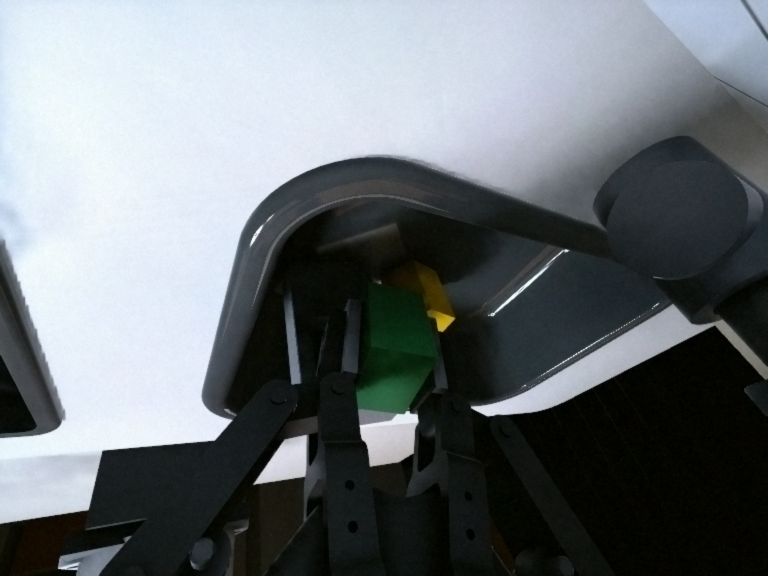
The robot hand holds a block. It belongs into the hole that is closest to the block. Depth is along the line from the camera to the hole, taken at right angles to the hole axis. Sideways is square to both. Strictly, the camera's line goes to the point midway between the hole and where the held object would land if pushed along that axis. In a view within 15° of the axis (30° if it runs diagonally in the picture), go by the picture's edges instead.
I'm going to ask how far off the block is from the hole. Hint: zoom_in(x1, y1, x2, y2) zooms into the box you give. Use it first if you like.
zoom_in(200, 270, 480, 550)
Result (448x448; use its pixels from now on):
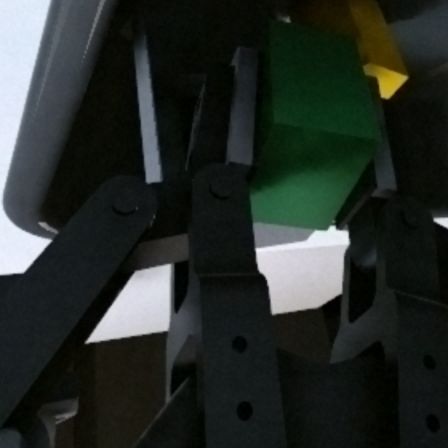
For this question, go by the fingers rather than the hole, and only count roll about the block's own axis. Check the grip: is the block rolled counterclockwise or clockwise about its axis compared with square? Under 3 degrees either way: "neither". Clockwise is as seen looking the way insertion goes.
neither
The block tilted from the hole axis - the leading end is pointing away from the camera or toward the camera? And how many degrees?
11 degrees toward
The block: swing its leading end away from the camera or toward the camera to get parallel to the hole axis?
Away
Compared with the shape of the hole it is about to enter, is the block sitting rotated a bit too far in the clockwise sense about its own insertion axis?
Yes
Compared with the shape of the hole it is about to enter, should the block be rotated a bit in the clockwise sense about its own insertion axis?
No
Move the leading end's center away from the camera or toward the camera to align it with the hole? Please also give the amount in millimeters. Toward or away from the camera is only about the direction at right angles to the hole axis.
8 mm away
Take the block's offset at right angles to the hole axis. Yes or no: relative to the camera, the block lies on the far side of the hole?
No
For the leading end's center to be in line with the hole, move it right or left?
Left
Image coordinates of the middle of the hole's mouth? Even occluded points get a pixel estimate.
(228, 129)
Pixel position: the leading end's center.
(276, 166)
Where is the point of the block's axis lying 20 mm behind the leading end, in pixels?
(298, 119)
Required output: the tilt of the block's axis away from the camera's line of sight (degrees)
43
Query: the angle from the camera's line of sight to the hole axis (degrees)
33
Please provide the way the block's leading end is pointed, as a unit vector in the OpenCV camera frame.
[-0.32, 0.77, 0.56]
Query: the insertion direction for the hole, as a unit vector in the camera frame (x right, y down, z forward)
[-0.32, 0.63, 0.71]
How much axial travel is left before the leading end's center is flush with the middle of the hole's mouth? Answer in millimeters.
8 mm
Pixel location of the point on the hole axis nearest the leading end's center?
(234, 115)
